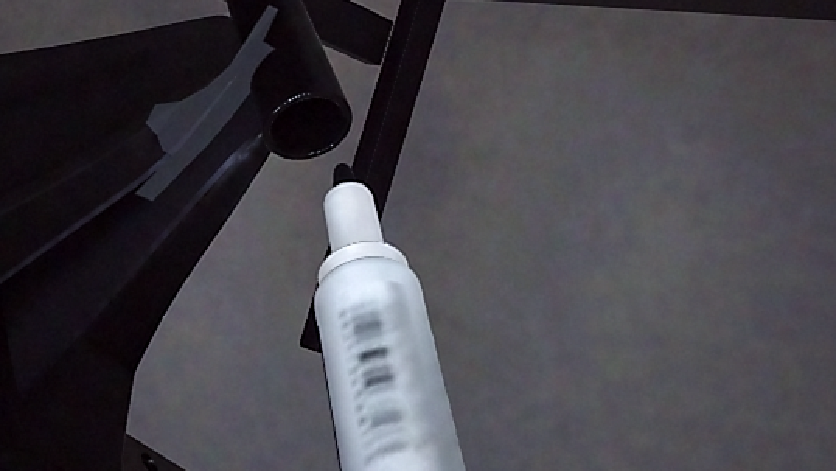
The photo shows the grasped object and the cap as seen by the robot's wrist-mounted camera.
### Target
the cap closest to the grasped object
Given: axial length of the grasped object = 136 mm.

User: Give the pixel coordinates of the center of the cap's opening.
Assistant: x=308, y=127
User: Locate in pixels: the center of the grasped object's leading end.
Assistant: x=341, y=165
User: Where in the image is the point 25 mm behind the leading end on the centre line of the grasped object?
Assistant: x=365, y=285
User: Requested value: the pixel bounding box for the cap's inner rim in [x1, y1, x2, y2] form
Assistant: [271, 99, 345, 155]
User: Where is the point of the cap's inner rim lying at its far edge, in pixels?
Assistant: x=317, y=152
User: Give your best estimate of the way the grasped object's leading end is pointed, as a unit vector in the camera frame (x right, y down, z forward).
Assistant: [-0.12, -0.68, 0.73]
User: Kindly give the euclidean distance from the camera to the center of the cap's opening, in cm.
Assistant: 21.3 cm
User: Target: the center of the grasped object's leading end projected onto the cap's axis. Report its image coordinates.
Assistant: x=320, y=160
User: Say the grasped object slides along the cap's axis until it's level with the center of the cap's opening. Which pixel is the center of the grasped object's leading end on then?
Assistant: x=328, y=133
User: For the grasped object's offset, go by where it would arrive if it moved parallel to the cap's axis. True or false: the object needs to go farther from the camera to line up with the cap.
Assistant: False
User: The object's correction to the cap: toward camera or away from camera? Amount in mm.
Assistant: Toward camera, 2.8 mm.
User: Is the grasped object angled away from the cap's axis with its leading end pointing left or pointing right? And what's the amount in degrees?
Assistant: Right, 6 deg
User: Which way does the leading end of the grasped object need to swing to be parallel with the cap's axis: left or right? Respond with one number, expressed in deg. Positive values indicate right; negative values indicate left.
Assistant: -6
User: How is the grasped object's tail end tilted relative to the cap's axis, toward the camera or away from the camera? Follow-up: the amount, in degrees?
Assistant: Toward, 6 deg
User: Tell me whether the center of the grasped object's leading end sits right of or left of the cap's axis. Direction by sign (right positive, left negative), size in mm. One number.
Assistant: 2.7
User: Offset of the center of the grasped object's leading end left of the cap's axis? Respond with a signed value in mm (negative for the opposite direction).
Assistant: -2.7
